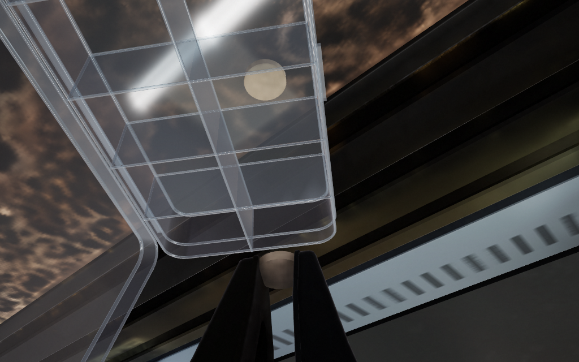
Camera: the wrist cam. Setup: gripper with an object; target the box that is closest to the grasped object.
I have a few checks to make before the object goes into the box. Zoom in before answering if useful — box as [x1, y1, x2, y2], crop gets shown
[160, 100, 370, 310]
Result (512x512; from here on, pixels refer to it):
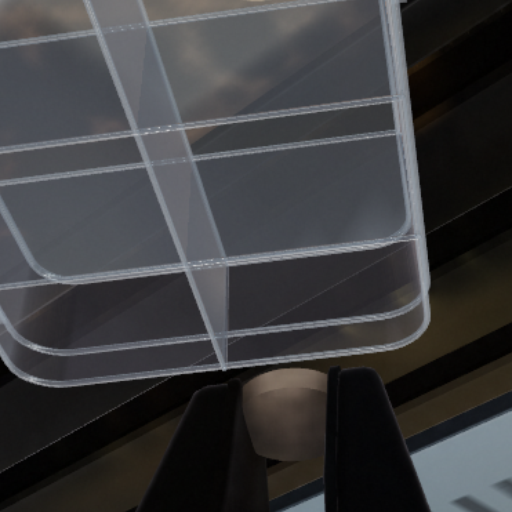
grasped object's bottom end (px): [292, 396]
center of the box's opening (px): [285, 188]
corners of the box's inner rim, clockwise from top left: [140, 135], [398, 100], [414, 235], [188, 263]
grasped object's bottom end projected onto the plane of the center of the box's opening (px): [286, 179]

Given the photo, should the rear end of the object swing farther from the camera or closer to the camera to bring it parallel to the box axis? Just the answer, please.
farther

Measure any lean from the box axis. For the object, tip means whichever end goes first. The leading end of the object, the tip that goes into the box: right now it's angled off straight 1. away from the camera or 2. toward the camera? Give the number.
1

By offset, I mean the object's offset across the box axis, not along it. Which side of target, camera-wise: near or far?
Near.

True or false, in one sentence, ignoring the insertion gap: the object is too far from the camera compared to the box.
False, it is not too far from the camera.
